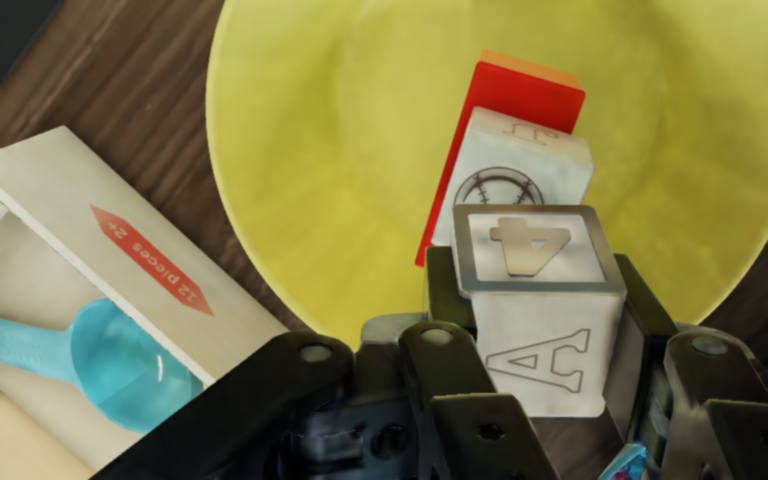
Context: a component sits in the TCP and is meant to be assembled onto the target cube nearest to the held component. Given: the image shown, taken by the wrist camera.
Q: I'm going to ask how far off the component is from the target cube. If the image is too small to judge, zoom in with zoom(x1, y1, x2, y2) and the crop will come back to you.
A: zoom(348, 0, 768, 420)
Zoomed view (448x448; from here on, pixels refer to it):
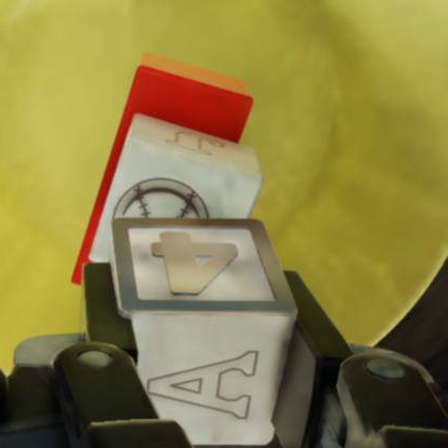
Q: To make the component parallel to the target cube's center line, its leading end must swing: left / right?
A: Right
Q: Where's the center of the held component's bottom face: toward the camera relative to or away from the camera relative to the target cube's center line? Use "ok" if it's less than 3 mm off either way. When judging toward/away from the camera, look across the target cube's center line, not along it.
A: Away
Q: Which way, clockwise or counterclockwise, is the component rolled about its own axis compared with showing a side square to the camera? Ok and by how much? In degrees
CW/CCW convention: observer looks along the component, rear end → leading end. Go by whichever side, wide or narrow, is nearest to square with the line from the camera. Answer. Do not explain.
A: Clockwise, 16 degrees
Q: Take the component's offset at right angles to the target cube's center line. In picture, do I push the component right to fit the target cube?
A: No
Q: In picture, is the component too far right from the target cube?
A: Yes
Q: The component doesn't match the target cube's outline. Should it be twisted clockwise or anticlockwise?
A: clockwise
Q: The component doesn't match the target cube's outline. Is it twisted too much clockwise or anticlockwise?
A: anticlockwise
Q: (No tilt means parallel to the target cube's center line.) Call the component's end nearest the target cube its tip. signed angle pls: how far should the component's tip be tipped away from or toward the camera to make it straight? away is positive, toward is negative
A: +13°
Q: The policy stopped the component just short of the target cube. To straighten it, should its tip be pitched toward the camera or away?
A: Its tip should be pitched away from the camera.
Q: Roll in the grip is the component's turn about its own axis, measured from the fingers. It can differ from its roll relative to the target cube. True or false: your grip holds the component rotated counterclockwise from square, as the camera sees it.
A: True
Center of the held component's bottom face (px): [179, 281]
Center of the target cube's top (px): [172, 221]
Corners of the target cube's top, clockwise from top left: [125, 136], [265, 179], [217, 303], [86, 261]
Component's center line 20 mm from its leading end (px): [193, 343]
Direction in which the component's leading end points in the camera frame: [0.01, -0.53, 0.85]
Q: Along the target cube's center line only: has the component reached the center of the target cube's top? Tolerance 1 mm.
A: No
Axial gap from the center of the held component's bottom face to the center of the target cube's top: 16.6 mm
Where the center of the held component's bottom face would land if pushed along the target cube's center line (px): [180, 255]
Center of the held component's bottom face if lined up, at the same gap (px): [170, 246]
